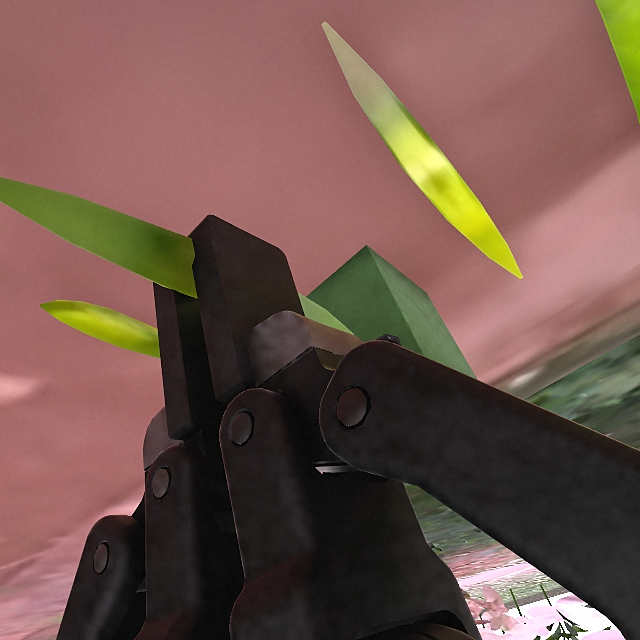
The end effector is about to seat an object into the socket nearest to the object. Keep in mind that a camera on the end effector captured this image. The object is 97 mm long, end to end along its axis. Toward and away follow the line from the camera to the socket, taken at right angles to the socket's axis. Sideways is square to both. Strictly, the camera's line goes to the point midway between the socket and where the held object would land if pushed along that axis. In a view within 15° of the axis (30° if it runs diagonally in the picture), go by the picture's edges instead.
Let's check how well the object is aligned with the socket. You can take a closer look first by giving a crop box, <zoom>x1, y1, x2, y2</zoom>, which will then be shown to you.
<zoom>300, 280, 440, 420</zoom>
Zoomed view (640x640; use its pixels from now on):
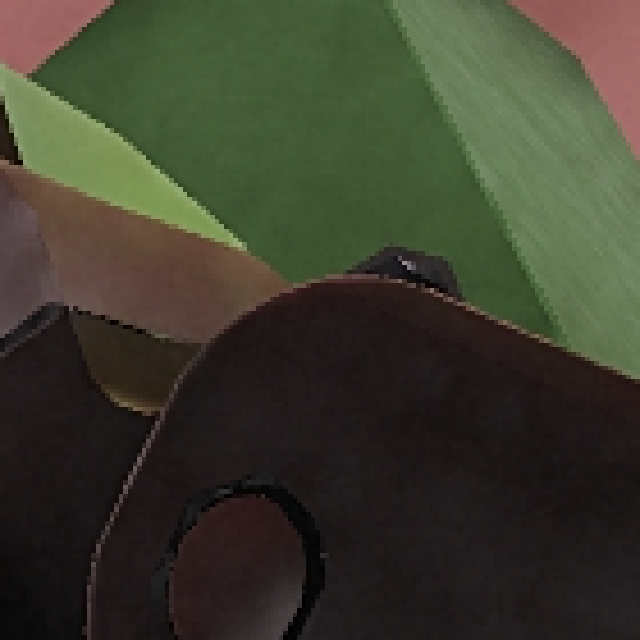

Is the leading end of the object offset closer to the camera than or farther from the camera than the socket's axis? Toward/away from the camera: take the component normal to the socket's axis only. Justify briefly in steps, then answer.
Leading end at (242, 254), socket at (384, 335)
Gap along the axis ≈ 18.5 mm
Pushed straight in, it lands at (402, 343)
Its miss has a component of 19.7 px closer to the camera
Scale that way ≈ 11.5 px/mm
Offset = 19.7 / 11.5 = 1.7 mm
=> closer

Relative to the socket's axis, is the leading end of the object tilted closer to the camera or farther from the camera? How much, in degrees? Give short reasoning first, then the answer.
If it were straight, the object would be seen about 43° from end-on
It's seen about 38° from end-on
Its tail end leans 43 - 38 = 5° closer to the camera, so its leading end points farther from the camera
=> 5 deg farther

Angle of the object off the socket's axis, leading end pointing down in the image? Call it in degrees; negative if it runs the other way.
-4

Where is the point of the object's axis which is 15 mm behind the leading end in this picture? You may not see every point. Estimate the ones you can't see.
(94, 194)

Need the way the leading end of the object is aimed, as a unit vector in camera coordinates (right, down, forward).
[0.62, 0.26, 0.74]

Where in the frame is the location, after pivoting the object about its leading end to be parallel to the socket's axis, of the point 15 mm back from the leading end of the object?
(89, 169)
